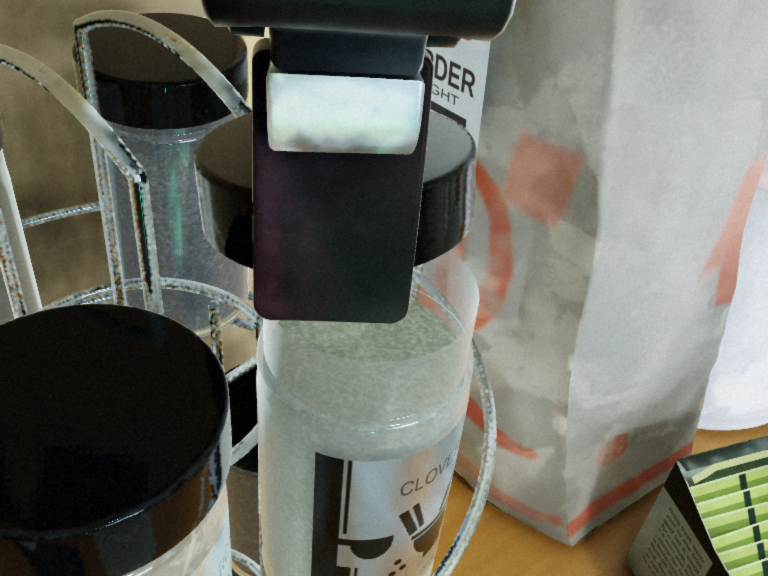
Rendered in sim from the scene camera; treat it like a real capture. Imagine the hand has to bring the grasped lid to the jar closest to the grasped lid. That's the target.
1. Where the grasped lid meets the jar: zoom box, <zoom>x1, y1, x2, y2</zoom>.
<zoom>50, 20, 500, 470</zoom>
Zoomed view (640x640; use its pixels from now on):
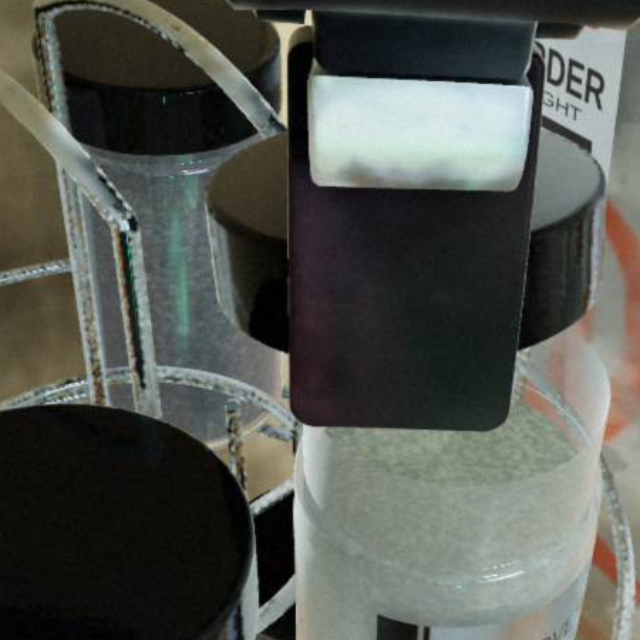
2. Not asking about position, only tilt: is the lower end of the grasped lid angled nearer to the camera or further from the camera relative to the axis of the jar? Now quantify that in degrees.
nearer, 9°
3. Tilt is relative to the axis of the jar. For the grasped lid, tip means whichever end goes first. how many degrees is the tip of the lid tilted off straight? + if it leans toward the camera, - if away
+9°
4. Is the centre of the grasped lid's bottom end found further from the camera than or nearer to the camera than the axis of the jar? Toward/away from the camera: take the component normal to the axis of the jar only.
nearer
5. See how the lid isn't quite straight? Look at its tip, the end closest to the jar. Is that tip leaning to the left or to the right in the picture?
Right
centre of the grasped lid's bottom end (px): (411, 274)
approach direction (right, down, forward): [-0.08, 0.77, 0.64]
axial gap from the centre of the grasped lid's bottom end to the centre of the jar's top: 0.0302 m
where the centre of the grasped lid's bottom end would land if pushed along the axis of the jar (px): (400, 459)
